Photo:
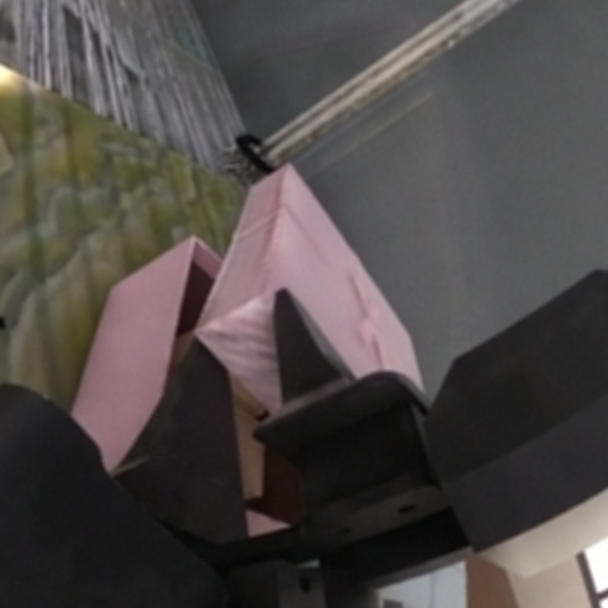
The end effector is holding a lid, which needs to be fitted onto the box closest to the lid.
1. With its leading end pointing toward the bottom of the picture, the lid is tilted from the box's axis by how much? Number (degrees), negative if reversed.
1
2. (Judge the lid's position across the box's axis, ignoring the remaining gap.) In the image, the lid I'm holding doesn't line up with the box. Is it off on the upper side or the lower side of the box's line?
upper
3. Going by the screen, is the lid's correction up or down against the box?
The correction is down on the screen.
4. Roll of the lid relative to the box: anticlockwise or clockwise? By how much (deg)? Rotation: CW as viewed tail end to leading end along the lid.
14° clockwise
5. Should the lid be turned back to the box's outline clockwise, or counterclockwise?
counterclockwise
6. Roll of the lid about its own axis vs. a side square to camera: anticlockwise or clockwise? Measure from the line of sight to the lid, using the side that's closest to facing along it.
anticlockwise
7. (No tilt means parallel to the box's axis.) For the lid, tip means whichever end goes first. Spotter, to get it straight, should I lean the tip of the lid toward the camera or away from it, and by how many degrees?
Away from the camera, 5°
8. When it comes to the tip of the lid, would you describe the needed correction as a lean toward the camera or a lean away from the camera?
Away
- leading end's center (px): (319, 349)
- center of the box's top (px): (268, 395)
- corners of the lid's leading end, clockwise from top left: (250, 186), (375, 354), (398, 540), (193, 332)
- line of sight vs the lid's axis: 71°
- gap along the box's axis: 39.4 mm
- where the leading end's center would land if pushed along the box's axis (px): (259, 377)
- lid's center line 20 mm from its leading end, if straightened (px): (352, 333)
